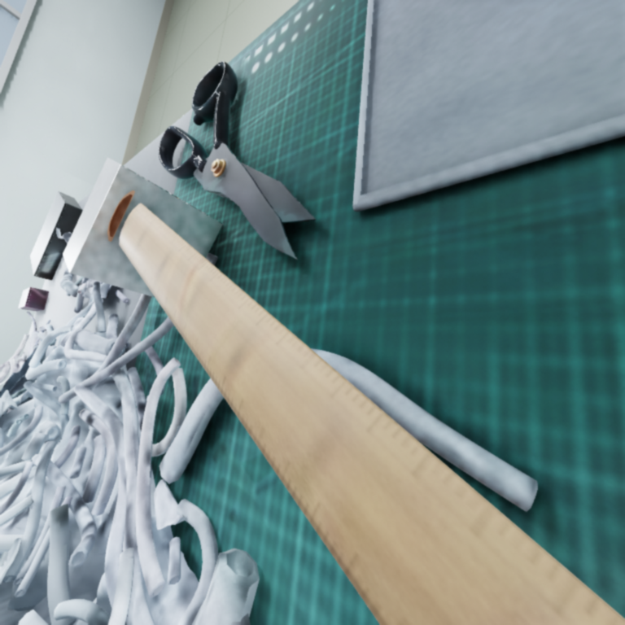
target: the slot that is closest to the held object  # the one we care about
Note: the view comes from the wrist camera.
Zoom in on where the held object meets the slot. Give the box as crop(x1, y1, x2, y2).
crop(80, 170, 210, 300)
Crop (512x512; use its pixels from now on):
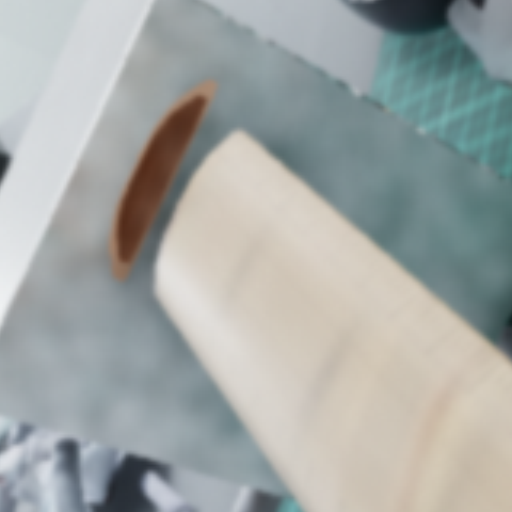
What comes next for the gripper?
Move the held object 1.2 mm to the left and 2.0 mm toward the top of the picture. Then guide it straight in.
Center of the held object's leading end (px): (190, 210)
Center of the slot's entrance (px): (152, 175)
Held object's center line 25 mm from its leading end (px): (237, 264)
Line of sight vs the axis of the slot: 16 degrees
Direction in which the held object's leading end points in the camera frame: [-0.63, -0.46, 0.63]
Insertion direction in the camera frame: [-0.65, -0.44, 0.63]
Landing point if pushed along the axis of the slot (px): (166, 187)
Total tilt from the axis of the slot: 2 degrees
